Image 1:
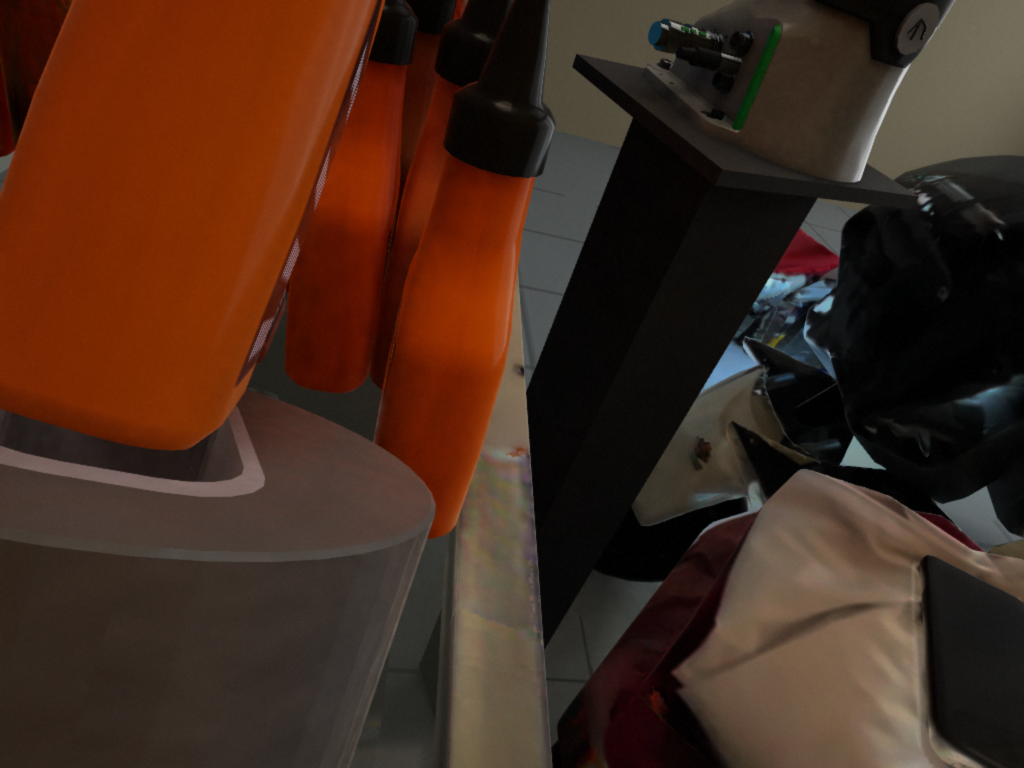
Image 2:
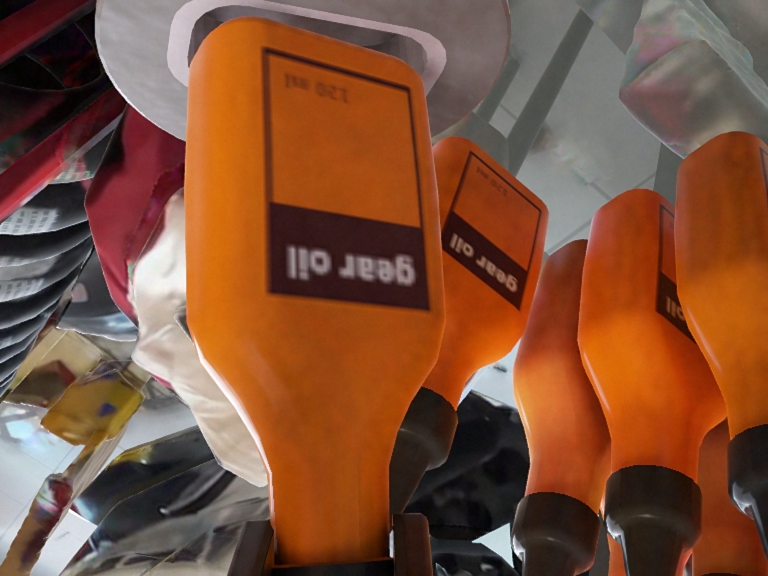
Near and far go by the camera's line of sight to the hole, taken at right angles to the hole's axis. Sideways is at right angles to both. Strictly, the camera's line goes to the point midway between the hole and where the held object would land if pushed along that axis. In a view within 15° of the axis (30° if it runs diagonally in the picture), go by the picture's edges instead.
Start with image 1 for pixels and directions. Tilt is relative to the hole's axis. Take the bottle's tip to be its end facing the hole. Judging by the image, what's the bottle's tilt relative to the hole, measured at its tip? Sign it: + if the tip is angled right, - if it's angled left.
-3°

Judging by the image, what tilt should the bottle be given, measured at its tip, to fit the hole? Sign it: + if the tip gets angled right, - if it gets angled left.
3°

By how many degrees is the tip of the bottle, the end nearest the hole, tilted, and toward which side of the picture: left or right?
3° to the left

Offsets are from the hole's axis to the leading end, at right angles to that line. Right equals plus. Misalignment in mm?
-0.7 mm

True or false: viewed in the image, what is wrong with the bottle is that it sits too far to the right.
False

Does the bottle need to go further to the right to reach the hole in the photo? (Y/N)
Y
